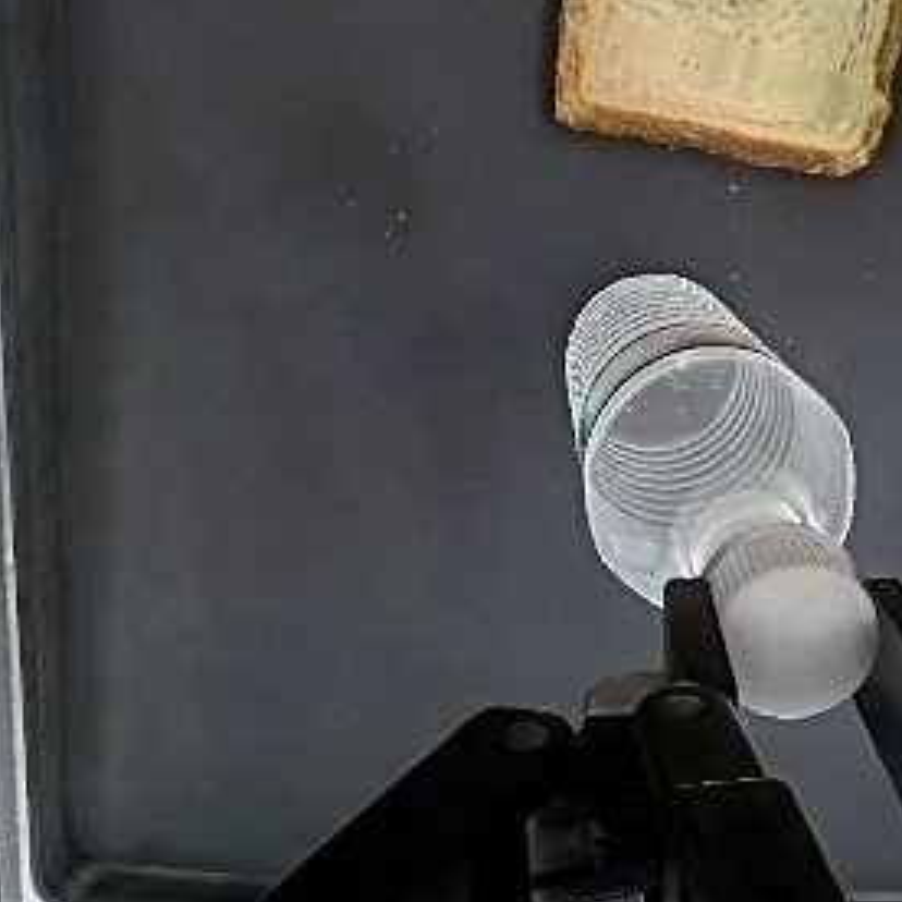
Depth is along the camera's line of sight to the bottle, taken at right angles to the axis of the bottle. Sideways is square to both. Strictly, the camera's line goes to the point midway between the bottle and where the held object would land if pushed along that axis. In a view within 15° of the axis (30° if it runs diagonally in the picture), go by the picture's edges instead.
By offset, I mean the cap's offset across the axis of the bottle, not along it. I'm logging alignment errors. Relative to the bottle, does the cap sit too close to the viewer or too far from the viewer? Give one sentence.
It sits too close to the viewer.

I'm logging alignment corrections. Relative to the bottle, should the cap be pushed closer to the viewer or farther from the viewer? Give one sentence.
It should be pushed farther from the viewer.

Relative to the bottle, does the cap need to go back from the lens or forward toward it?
Back from the lens, 5 mm.
